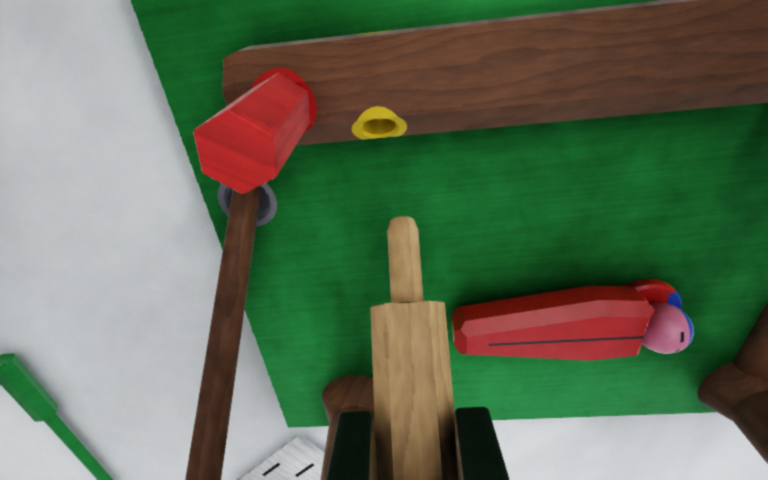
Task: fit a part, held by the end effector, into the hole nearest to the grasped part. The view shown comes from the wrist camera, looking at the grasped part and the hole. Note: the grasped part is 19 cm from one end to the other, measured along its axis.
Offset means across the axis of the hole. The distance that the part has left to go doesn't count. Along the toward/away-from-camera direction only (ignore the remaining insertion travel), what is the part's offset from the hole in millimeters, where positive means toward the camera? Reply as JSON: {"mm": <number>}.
{"mm": -8.1}
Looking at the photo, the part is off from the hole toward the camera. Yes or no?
No
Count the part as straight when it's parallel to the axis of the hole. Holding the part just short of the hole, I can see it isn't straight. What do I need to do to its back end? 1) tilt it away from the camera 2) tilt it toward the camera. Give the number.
1
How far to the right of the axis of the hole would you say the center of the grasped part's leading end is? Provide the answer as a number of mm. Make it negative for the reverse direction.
4.5
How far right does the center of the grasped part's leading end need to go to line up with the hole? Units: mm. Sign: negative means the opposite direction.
-4.5
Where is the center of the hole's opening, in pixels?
(379, 128)
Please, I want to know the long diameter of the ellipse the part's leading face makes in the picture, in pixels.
27 px
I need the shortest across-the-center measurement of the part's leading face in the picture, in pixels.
8 px
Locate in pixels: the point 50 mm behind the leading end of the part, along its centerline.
(415, 429)
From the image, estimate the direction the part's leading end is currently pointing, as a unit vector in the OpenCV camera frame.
[-0.05, -0.96, 0.27]
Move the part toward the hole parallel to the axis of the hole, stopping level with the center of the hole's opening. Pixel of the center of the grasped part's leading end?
(397, 141)
